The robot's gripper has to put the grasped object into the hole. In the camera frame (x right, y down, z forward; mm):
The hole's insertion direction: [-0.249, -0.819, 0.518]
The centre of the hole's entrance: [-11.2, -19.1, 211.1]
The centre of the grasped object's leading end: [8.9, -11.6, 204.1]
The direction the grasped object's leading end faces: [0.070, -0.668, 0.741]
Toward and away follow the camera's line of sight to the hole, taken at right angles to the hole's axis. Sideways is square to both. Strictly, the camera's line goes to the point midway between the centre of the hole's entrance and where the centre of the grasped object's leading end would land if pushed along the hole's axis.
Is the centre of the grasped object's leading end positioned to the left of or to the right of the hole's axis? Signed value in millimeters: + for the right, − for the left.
+17.0

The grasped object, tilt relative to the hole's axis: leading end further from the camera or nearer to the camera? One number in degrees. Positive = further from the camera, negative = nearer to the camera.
+19.3

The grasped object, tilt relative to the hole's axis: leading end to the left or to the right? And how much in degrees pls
14.7° right
